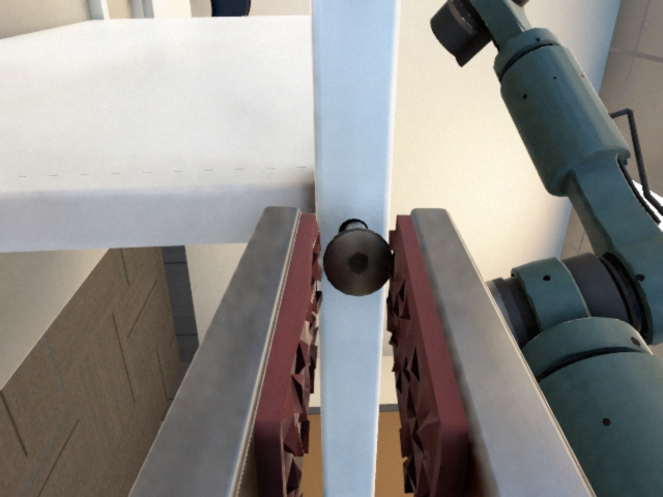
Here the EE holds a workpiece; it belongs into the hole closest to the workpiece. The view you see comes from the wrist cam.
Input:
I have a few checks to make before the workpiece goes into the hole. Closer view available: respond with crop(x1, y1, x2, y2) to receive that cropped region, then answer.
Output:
crop(260, 170, 500, 410)
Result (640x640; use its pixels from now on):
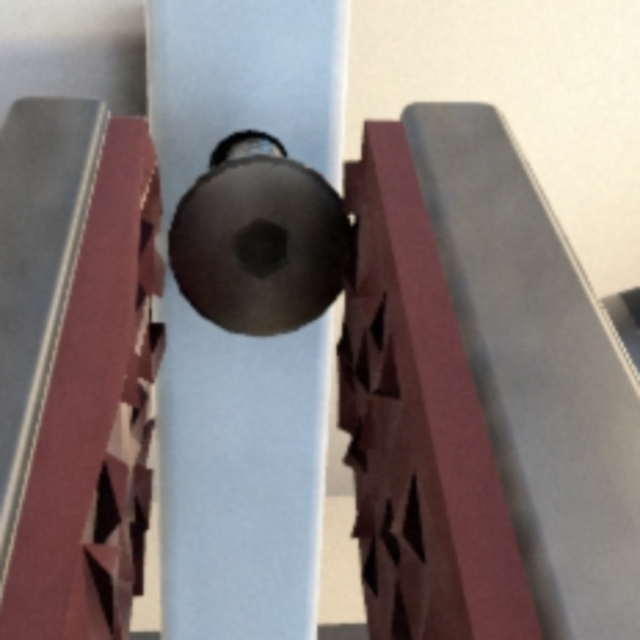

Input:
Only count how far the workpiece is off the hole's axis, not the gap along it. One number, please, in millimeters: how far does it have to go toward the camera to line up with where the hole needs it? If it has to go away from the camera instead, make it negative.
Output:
-3 mm
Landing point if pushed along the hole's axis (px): (247, 136)
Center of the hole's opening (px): (248, 166)
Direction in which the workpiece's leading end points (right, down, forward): [0.03, -0.20, 0.98]
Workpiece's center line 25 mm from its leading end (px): (261, 245)

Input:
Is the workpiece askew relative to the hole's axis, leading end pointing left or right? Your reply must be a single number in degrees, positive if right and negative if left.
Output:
+1
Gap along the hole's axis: 5 mm
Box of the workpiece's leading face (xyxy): [222, 136, 285, 200]
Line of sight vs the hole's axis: 28 degrees
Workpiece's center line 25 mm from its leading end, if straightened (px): (295, 368)
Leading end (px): (254, 168)

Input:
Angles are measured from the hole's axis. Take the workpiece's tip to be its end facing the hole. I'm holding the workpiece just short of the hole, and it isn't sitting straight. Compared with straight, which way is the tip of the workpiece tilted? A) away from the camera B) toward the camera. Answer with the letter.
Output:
A

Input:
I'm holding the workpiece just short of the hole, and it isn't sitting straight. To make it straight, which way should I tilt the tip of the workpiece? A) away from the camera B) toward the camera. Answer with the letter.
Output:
B
